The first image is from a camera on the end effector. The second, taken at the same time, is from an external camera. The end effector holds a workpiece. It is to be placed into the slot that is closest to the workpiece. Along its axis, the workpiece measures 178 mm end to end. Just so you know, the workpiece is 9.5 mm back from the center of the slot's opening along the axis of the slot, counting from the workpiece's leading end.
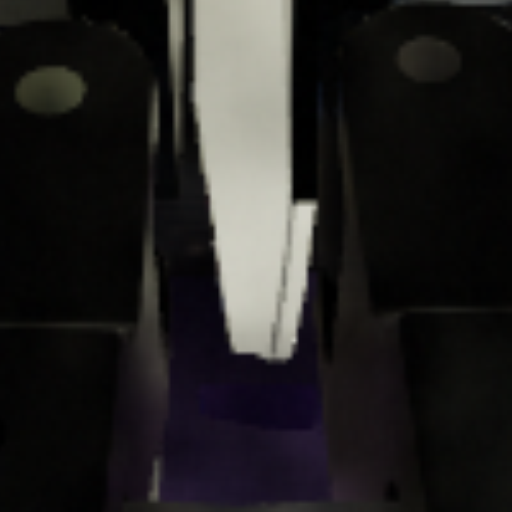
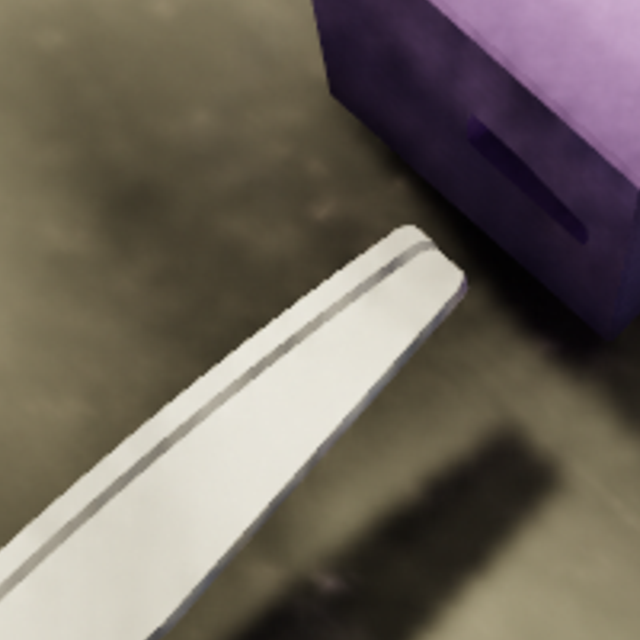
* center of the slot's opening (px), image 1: (257, 407)
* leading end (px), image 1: (261, 350)
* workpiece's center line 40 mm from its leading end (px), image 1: (261, 52)
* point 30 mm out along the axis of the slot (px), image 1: (253, 219)
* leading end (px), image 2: (439, 253)
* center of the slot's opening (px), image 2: (527, 180)
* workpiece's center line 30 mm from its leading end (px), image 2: (150, 521)
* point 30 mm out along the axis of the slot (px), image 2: (251, 435)
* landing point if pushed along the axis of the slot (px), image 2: (522, 177)
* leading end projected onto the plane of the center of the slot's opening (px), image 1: (262, 404)
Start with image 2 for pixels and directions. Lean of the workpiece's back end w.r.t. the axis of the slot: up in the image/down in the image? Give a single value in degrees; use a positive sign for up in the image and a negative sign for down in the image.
0
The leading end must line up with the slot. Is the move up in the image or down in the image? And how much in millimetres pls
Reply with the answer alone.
down, 0.5 mm
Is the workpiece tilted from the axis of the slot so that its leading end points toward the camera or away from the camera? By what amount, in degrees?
toward, 4°
